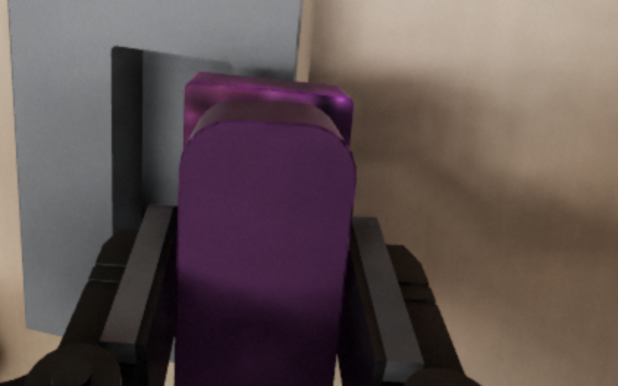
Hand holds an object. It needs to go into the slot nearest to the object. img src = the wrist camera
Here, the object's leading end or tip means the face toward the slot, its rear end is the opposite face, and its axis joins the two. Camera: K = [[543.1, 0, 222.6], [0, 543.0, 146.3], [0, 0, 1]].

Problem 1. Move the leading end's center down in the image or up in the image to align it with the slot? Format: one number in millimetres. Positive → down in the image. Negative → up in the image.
-2.7

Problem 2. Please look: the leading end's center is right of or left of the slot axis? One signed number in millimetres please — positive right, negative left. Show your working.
Leading end at [259, 217], slot at [166, 175]
Gap along the axis ≈ 15.6 mm
Pushed straight in, it lands at [271, 194]
Its miss has a component of 104.8 px right
Scale that way ≈ 3.69 px/mm
Offset = 104.8 / 3.69 = 28.4 mm
Final answer: +28.4

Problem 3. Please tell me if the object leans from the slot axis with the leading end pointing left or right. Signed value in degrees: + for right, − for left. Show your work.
Leading end at [259, 217]
30 mm back along its center line: [258, 283]
If it were straight, that would be at [225, 282]
The difference has a component of 32.9 px right
At about 5.56 px/mm, that's 32.9 / 5.56 = 5.9 mm
Its rear end leans asin(5.9 / 30) = 11° that way, so its leading end points left
Final answer: -11

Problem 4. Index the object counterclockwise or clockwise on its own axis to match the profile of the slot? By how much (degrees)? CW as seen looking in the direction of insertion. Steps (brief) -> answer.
Across its leading end, its midline runs from [190, 213] to [329, 222]
Matched to the slot, that would run from [190, 212] to [328, 223]
So it's rolled about 1° counterclockwise
Final answer: Clockwise, 1°
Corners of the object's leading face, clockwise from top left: [194, 71], [343, 79], [316, 347], [186, 336]
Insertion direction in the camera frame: [0.26, -0.26, 0.93]
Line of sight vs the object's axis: 22°
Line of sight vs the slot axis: 28°
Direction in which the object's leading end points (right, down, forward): [0.07, -0.26, 0.96]
